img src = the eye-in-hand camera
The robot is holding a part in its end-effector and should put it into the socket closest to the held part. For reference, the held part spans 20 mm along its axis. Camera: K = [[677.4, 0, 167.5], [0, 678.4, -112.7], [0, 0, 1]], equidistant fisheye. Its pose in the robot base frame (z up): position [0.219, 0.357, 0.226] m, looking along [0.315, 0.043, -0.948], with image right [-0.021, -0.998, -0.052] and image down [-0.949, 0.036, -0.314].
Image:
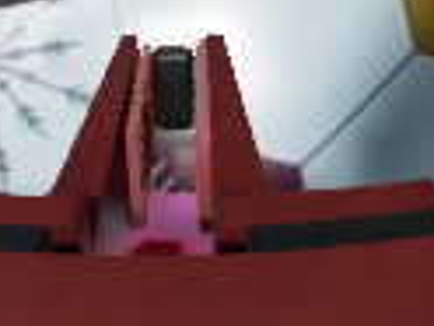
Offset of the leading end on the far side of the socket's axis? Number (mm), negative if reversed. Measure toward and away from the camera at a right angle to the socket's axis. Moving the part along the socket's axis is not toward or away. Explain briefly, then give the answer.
Leading end at (175, 128), socket at (160, 252)
Gap along the axis ≈ 37.5 mm
Pushed straight in, it lands at (180, 259)
Its miss has a component of 8.0 px closer to the camera
Scale that way ≈ 2.3 px/mm
Offset = 8.0 / 2.3 = 3.5 mm
So: -3.5
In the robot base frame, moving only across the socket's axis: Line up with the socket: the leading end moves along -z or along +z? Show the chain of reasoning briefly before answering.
Move right ≈ -4.9 mm, along [0.03, -1.00, -0.06]
Move farther from the camera ≈ 3.5 mm, along [0.41, 0.06, -0.91]
z: -4.9 × -0.06 + 3.5 × -0.91 = -2.9 mm
So: -z
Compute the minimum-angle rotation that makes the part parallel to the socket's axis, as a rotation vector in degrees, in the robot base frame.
[0, 1, 0]
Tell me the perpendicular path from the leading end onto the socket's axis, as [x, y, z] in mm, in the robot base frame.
[1.3, 5.1, -2.9]
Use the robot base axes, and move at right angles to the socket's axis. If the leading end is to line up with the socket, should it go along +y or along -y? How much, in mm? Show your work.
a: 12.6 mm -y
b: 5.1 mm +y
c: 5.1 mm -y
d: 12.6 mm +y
Move right ≈ -4.9 mm, along [0.03, -1.00, -0.06]
Move farther from the camera ≈ 3.5 mm, along [0.41, 0.06, -0.91]
y: -4.9 × -1.0 + 3.5 × 0.06 = 5.1 mm
So: b
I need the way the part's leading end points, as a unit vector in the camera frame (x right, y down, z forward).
[0.04, 0.99, 0.11]
